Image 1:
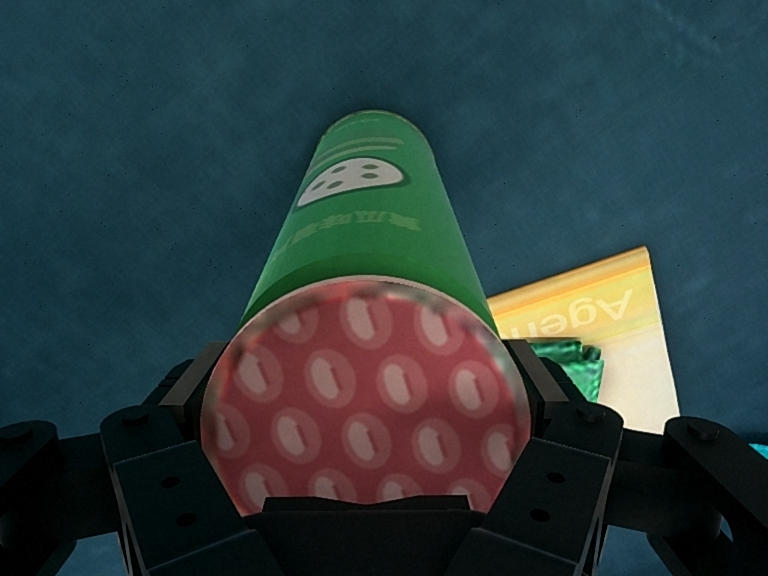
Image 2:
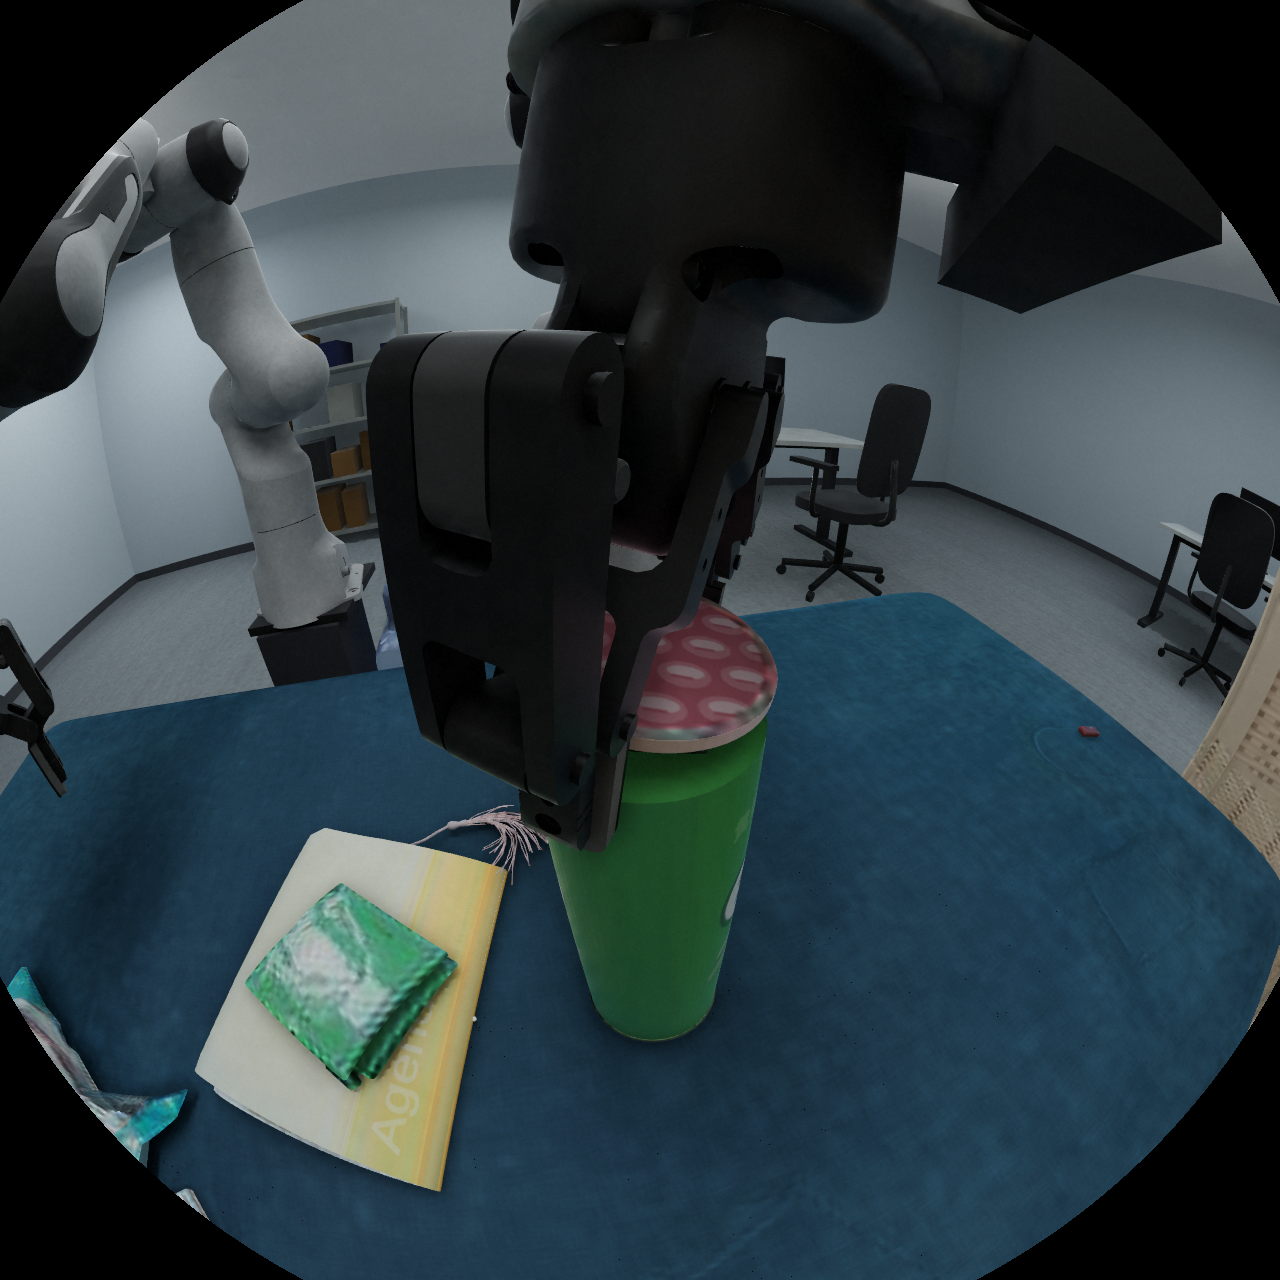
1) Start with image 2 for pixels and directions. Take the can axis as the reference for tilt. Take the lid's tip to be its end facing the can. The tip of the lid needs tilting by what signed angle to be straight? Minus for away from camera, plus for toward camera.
+4°
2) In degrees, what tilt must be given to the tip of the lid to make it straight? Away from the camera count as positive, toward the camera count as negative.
-4°
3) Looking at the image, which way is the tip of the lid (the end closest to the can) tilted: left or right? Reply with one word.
left
